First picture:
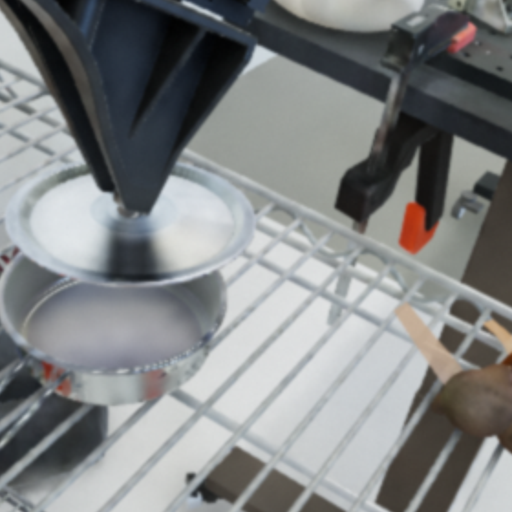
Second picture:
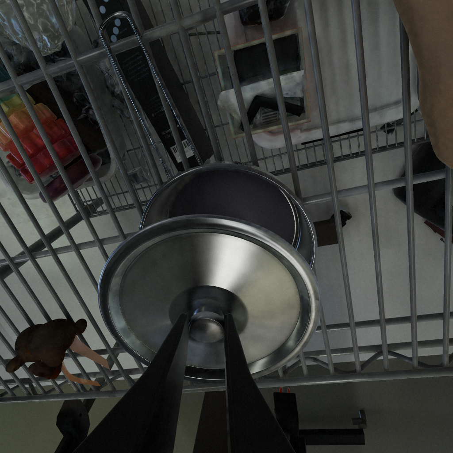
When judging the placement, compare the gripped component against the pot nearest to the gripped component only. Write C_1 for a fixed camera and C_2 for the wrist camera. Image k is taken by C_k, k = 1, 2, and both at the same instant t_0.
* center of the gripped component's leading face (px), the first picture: [134, 220]
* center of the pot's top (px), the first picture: [115, 289]
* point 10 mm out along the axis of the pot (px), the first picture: [115, 272]
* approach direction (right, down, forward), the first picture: [-0.16, 0.69, 0.70]
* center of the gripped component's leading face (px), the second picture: [209, 308]
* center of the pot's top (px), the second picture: [224, 252]
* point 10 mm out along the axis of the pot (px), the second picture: [222, 262]
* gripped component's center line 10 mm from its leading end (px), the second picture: [207, 325]
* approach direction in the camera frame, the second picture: [0.13, -0.44, 0.89]
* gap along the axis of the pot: 35.7 mm
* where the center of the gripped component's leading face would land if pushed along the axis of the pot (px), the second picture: [220, 265]
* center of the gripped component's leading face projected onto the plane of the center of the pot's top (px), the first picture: [134, 285]
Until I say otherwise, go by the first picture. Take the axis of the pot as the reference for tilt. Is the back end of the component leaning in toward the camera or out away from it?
away
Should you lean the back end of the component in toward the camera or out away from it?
toward
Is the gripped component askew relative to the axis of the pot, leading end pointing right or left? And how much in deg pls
right, 1°
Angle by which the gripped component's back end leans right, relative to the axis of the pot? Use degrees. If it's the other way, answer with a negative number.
-1
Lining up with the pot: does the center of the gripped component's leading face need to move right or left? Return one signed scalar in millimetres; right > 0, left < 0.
-8.3
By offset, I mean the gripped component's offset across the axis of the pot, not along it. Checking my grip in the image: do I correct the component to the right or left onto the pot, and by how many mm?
Left, 8.3 mm
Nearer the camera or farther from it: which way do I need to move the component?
Nearer the camera.
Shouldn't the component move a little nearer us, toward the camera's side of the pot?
Yes
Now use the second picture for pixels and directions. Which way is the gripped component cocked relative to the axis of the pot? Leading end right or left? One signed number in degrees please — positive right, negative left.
-6
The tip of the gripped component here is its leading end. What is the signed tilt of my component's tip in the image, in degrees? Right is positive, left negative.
-6°
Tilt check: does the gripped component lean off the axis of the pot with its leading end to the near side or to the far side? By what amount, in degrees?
near side, 1°
